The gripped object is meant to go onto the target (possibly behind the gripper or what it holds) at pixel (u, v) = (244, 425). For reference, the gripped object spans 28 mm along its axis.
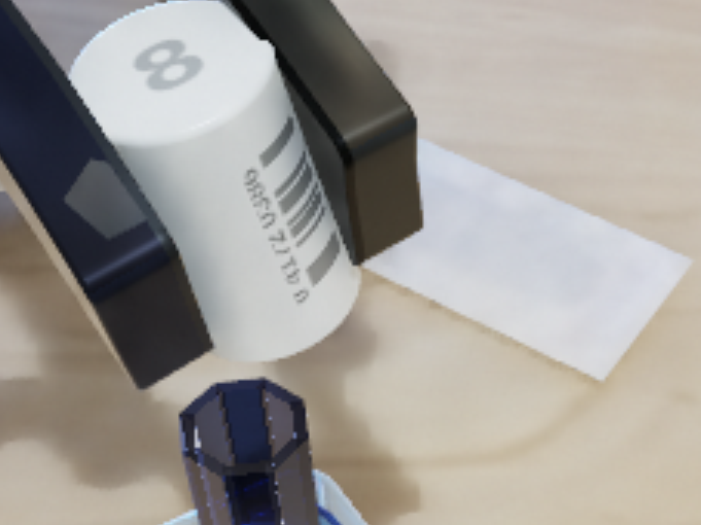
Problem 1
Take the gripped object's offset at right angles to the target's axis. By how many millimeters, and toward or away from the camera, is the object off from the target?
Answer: 3.6 mm away from the camera.

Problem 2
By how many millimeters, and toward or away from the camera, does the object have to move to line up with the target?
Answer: 3.6 mm toward the camera.

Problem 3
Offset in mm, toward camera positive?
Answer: -3.6 mm

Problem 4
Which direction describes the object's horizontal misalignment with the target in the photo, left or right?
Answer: Right

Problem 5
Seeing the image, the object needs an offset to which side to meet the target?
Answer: The left

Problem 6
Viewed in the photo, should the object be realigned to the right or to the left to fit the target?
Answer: Left

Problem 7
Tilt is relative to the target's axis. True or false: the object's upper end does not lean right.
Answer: true

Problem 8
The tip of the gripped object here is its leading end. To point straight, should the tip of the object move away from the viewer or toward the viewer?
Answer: toward

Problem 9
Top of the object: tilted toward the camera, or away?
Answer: Toward
